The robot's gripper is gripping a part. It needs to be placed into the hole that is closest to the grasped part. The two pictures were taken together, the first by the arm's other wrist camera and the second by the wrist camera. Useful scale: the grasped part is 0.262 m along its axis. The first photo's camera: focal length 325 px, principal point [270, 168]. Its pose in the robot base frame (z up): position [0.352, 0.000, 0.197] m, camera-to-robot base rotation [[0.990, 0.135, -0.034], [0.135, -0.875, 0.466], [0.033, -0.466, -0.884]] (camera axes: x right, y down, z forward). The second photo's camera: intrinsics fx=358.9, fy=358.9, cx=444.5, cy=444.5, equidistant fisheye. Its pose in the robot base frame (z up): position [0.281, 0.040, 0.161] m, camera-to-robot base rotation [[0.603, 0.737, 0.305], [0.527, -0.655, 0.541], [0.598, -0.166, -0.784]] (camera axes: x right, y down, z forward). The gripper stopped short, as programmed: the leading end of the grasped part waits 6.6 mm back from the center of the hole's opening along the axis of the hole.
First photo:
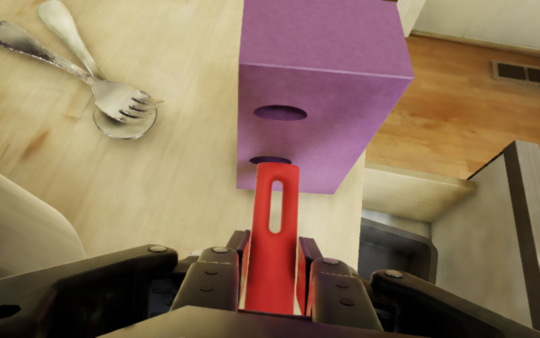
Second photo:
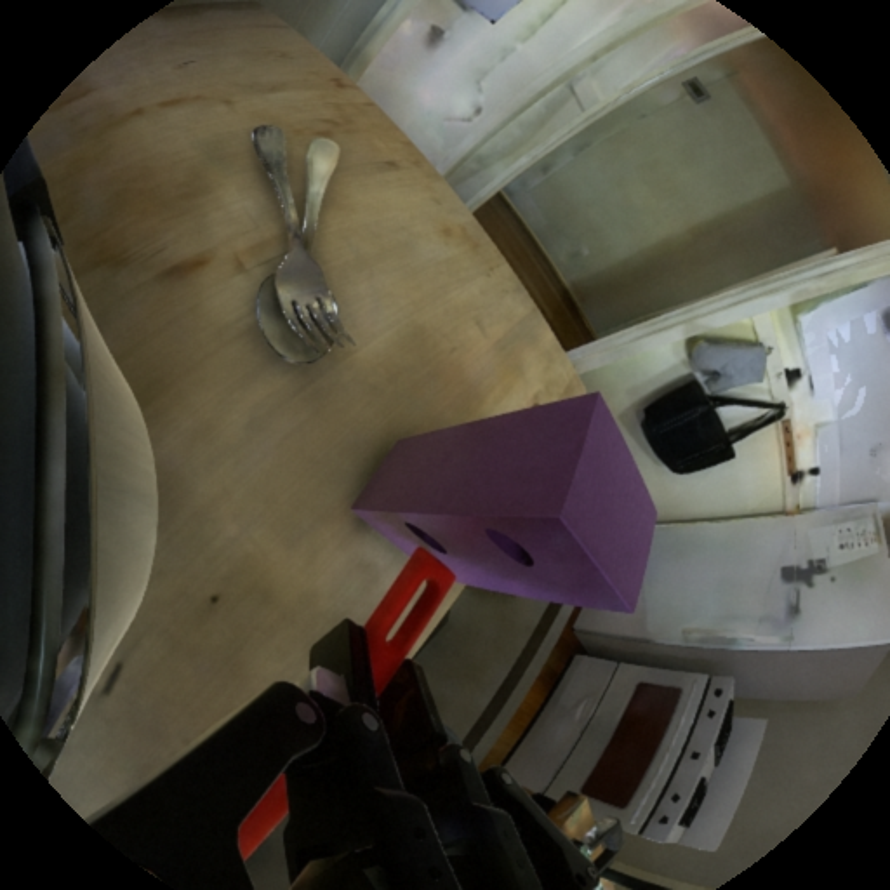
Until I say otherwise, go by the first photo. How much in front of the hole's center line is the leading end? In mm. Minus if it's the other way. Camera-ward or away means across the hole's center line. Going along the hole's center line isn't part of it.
8.9
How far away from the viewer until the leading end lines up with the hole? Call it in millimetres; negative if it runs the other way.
8.9
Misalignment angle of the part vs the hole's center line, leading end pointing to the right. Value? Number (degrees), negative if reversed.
4
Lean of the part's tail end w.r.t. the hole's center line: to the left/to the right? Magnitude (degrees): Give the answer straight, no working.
4° left
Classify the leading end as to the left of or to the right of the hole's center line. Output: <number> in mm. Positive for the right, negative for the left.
4.5
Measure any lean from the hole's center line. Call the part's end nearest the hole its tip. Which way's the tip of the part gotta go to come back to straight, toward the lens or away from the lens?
Away
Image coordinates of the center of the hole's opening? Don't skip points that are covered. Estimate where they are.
[270, 161]
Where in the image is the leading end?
[279, 164]
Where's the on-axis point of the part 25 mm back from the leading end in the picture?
[275, 210]
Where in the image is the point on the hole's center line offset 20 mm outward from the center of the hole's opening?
[269, 195]
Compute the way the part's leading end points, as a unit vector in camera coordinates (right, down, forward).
[0.08, -0.90, 0.43]
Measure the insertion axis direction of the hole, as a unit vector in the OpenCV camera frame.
[0.02, -0.88, 0.47]
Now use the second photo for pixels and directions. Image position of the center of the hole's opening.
[427, 539]
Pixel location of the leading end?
[440, 560]
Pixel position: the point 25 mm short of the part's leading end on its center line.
[403, 616]
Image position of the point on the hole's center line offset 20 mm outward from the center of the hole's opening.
[402, 582]
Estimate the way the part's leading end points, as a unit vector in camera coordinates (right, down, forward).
[0.52, -0.70, 0.49]
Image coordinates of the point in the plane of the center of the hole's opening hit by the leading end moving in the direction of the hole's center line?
[448, 546]
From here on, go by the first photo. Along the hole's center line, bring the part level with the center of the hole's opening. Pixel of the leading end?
[279, 152]
